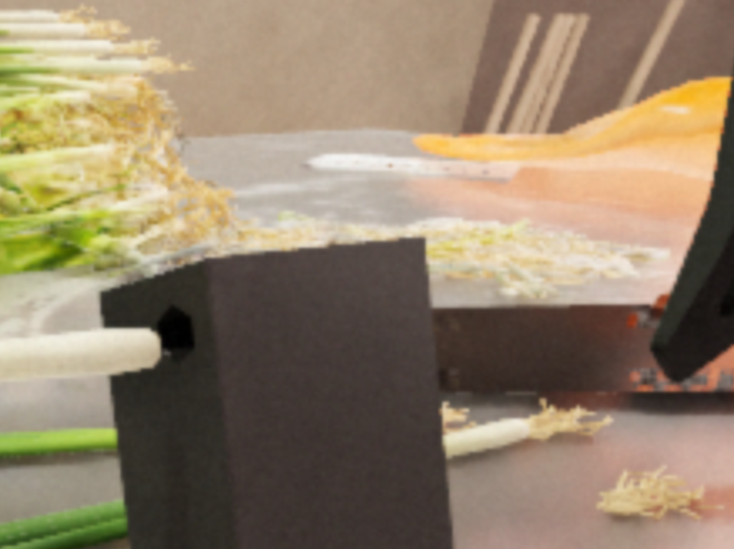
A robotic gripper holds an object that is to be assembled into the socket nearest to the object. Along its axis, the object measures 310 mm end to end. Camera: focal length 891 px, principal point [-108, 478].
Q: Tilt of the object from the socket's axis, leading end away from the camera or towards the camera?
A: Towards
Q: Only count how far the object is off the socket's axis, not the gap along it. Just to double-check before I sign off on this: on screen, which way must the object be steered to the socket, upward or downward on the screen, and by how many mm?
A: Upward, 2 mm
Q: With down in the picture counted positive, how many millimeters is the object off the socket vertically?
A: 2 mm
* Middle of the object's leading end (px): [158, 347]
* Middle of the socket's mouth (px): [175, 334]
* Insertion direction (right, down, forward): [0.94, -0.16, 0.31]
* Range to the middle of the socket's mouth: 14.7 cm
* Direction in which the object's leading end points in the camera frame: [0.96, -0.12, 0.25]
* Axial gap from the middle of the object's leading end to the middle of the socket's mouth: 2 mm
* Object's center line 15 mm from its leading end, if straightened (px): [73, 358]
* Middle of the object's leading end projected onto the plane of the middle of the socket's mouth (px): [171, 345]
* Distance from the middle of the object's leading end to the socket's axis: 2 mm
